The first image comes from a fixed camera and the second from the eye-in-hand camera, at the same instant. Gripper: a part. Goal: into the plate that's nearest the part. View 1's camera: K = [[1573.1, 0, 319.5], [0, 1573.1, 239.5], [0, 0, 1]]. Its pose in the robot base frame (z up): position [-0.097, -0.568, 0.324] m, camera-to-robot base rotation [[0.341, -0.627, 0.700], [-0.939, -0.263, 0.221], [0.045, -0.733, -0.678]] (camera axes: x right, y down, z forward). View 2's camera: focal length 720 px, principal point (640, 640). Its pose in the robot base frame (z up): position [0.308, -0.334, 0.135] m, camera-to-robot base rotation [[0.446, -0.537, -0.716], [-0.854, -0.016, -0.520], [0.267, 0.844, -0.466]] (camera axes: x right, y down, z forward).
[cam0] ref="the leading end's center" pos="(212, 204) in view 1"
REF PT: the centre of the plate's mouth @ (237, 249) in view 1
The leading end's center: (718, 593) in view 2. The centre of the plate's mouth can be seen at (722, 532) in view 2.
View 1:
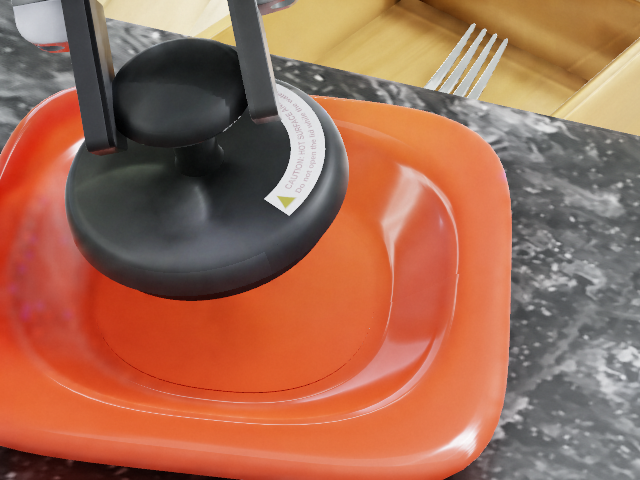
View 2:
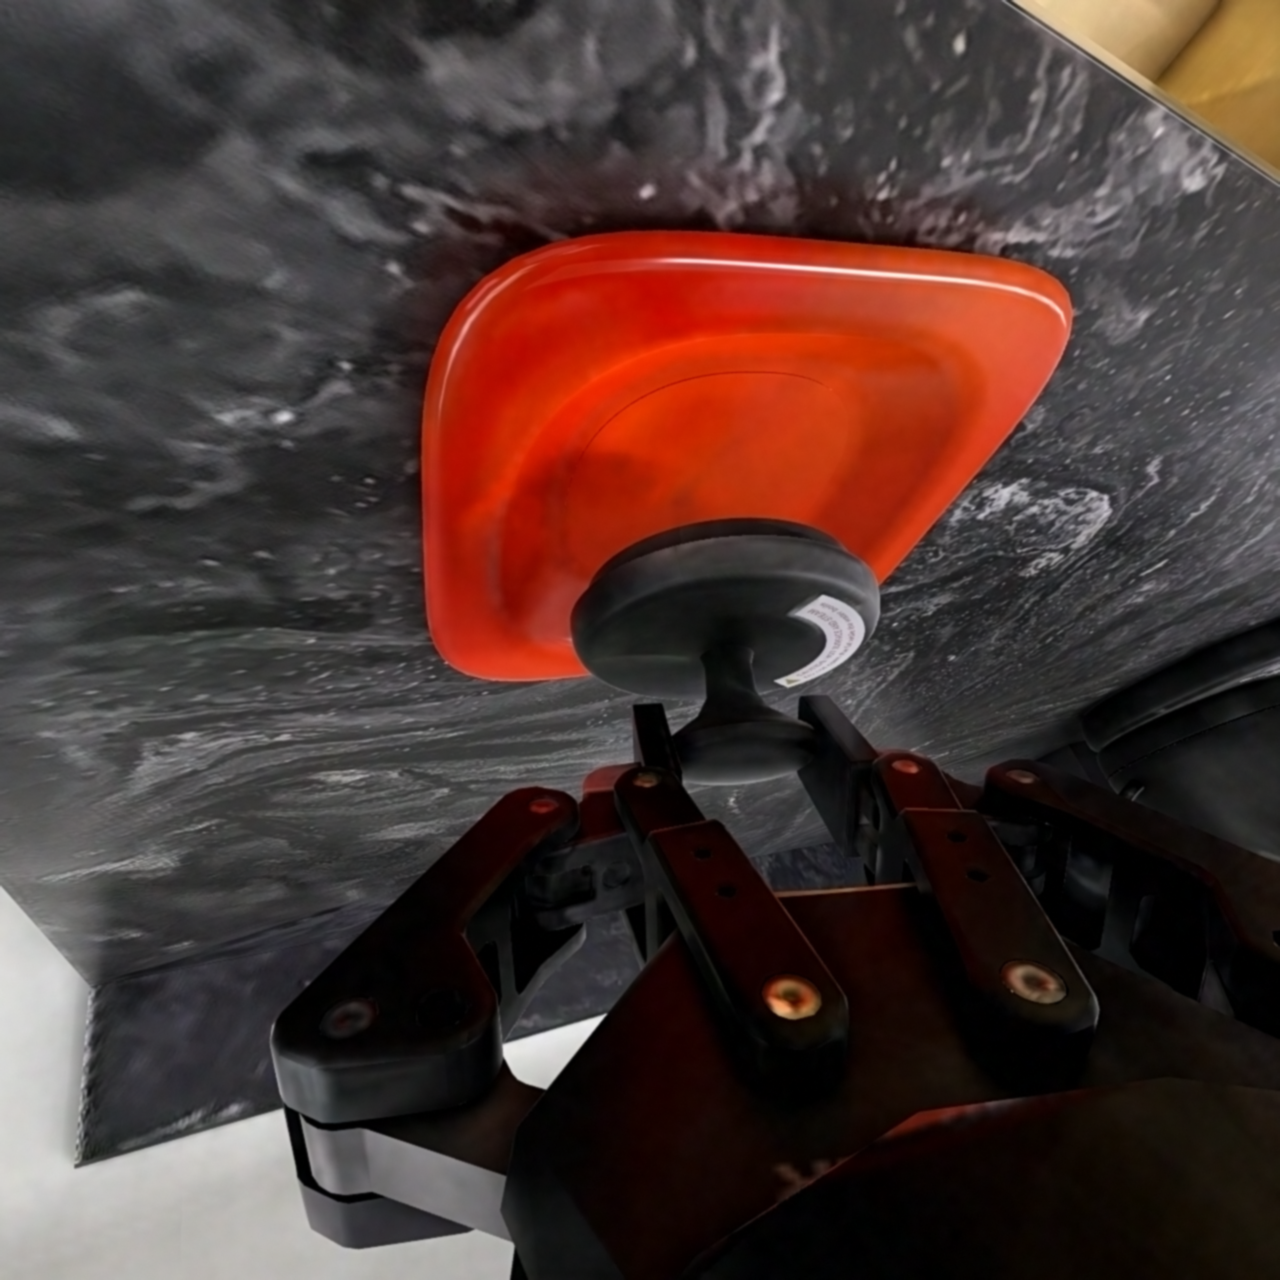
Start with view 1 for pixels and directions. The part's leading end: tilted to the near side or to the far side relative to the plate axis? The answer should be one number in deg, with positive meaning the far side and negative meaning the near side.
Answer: +5
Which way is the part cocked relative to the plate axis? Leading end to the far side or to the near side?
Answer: far side
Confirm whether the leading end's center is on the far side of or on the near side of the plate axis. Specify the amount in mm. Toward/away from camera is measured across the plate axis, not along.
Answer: near side, 1 mm
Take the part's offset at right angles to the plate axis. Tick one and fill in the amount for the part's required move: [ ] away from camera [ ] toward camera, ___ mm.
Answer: Away from camera, 1 mm
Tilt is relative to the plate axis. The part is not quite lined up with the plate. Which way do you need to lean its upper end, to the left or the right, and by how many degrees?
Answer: To the right, 11°
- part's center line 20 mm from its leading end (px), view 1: (197, 151)
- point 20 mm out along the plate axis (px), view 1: (238, 194)
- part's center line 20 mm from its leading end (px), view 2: (727, 666)
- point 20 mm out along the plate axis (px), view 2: (747, 594)
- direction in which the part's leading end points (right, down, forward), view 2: [-0.07, -0.90, 0.42]
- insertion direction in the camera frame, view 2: [-0.27, -0.84, 0.47]
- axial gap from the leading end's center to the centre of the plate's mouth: 18 mm
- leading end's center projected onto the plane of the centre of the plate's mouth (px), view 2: (697, 539)
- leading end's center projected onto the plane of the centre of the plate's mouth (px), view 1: (212, 252)
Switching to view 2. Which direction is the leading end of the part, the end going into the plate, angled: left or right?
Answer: right
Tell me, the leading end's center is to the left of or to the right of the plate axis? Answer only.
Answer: left
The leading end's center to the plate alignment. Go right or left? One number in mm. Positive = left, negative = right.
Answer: -7
